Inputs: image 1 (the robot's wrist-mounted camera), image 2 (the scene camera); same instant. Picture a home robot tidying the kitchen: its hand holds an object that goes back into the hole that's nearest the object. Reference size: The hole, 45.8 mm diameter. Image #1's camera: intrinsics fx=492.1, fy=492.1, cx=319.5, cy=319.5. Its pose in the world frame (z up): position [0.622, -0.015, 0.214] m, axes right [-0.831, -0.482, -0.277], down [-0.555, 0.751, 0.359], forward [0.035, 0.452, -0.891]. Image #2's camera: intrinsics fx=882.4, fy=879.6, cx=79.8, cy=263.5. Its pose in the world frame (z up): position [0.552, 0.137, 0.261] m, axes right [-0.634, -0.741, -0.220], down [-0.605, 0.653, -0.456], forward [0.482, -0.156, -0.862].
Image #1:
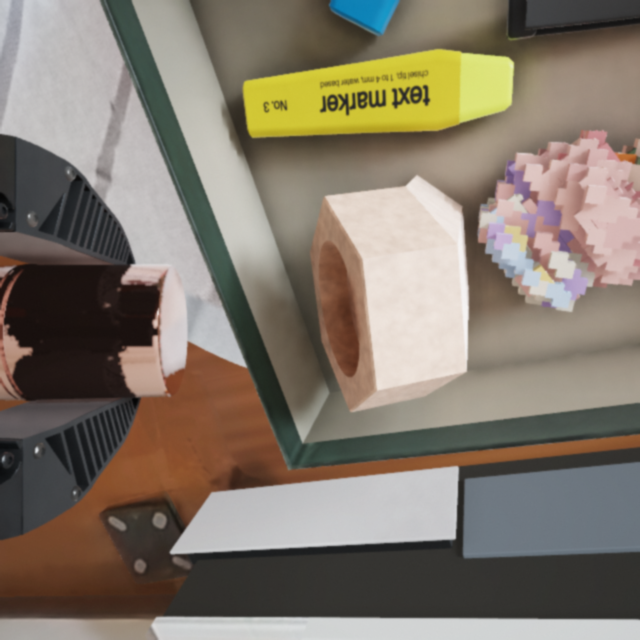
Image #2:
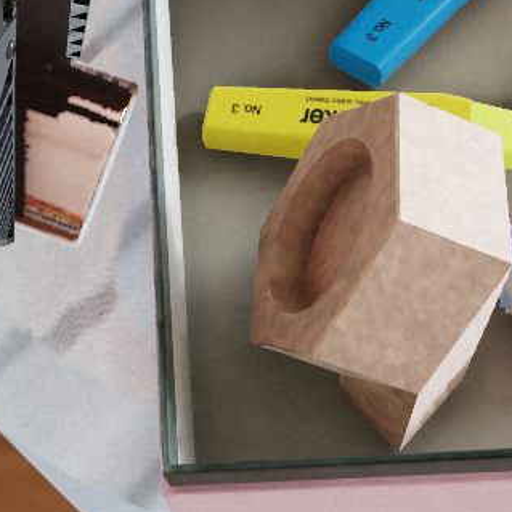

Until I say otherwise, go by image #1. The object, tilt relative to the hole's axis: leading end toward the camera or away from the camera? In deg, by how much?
Toward, 8°
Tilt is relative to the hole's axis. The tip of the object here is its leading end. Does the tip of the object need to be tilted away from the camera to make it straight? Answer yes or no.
yes
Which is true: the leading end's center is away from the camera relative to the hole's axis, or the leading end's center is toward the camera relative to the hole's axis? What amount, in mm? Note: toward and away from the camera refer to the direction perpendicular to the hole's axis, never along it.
Away, 7.9 mm
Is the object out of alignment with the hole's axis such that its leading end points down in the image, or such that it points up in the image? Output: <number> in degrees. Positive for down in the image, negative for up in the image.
9
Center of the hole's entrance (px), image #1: [336, 309]
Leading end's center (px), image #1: [175, 330]
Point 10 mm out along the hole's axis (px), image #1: [307, 314]
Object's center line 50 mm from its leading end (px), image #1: [16, 332]
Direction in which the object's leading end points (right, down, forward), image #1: [1.00, -0.01, 0.07]
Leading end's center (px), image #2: [108, 167]
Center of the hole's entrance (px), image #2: [317, 225]
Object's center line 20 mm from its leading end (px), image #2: [32, 138]
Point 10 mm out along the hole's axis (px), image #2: [281, 211]
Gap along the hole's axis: 52.7 mm
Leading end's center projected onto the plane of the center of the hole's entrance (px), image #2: [299, 239]
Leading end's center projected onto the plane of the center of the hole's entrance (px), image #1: [330, 304]
